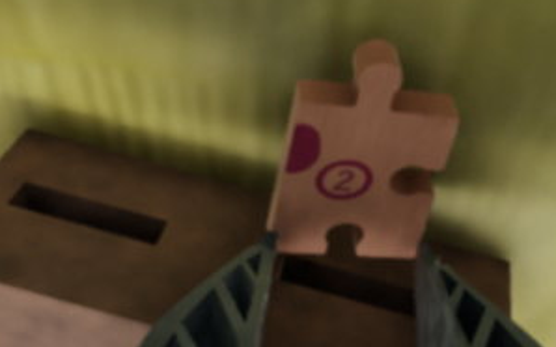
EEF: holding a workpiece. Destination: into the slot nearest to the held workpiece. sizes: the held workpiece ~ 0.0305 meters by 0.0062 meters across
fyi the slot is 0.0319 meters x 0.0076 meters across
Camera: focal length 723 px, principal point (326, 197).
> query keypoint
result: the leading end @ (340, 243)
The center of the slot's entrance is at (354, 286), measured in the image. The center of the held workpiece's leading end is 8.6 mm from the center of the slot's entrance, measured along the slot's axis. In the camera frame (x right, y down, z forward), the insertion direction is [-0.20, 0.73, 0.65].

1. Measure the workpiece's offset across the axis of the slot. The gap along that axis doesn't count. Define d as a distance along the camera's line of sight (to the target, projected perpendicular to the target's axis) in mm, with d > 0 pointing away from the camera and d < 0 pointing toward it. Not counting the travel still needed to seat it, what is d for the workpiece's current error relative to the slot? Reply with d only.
2
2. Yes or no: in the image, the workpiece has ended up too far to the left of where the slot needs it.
Yes
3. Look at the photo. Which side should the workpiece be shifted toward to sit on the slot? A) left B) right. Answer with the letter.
B
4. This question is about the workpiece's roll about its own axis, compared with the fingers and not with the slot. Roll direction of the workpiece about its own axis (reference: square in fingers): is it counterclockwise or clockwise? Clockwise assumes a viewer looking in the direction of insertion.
Counterclockwise
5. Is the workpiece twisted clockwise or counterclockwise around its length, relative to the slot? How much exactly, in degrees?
Counterclockwise, 17°
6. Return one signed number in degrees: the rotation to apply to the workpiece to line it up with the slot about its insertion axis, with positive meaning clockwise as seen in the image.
17
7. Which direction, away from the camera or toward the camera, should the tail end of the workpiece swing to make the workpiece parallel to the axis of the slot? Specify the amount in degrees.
Away, 6°
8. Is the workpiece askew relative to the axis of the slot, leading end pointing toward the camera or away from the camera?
Away
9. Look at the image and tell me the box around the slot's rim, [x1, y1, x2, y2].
[276, 253, 429, 320]
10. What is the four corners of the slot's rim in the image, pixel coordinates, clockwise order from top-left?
(284, 253), (429, 293), (426, 320), (276, 279)
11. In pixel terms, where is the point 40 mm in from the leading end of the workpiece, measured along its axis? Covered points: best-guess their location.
(390, 92)
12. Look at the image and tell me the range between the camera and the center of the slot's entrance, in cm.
15.2 cm
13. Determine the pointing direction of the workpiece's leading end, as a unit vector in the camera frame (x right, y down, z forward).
[-0.19, 0.67, 0.72]
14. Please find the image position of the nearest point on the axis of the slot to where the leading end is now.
(363, 258)
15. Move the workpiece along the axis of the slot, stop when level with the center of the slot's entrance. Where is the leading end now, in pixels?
(332, 271)
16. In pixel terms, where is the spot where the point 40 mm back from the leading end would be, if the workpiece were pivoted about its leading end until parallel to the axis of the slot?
(390, 78)
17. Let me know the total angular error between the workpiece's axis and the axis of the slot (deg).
6°
